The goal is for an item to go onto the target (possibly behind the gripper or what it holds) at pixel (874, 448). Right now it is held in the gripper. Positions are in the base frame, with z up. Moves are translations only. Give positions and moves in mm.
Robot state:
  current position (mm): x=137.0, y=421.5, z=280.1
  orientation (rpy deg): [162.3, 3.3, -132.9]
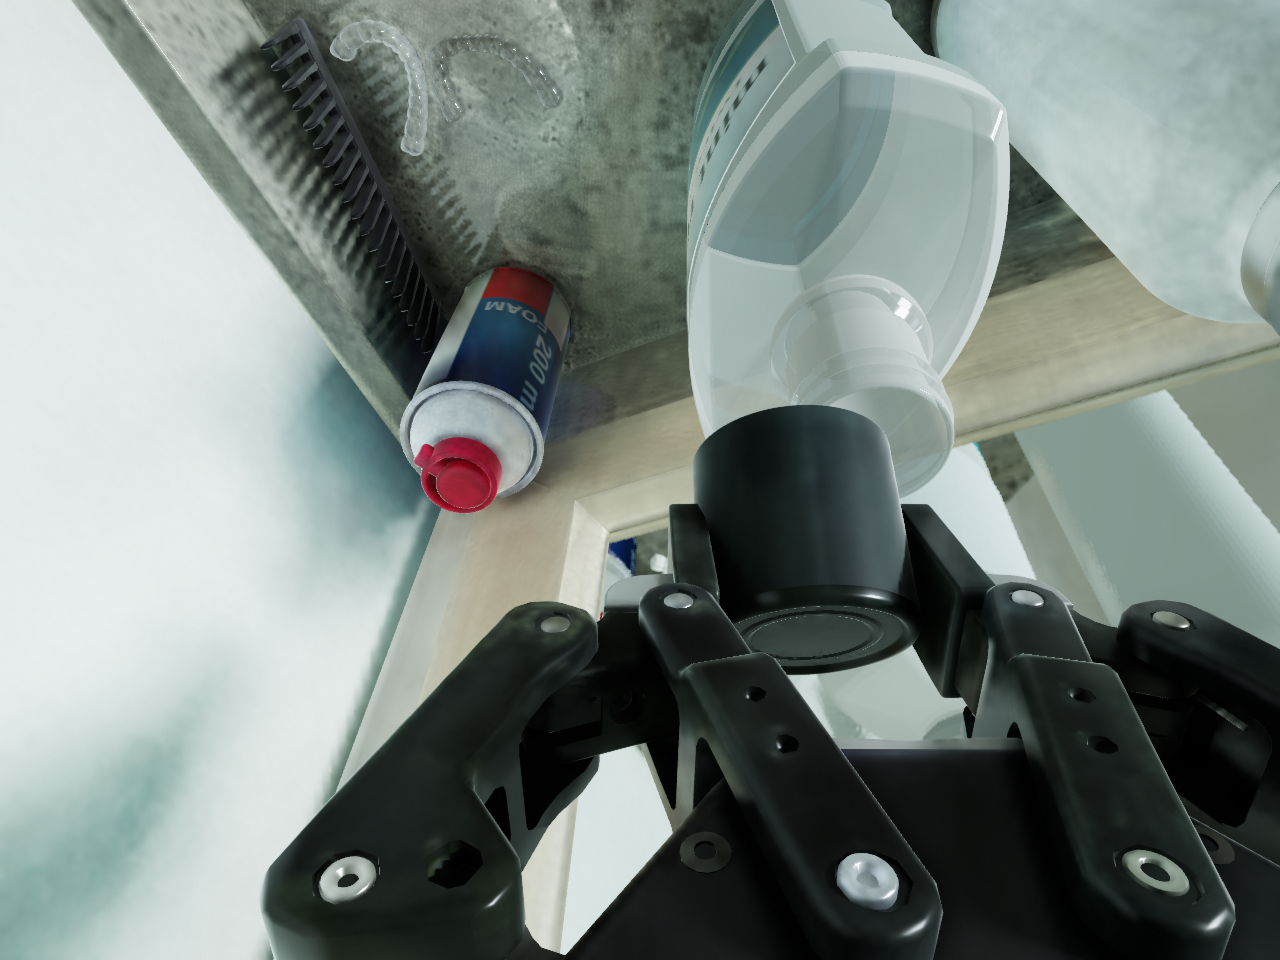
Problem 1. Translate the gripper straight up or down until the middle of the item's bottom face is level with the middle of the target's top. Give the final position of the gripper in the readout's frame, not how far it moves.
x=137.0, y=421.5, z=272.0
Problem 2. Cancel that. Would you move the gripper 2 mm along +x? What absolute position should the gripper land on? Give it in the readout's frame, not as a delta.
x=139.0, y=421.5, z=280.1
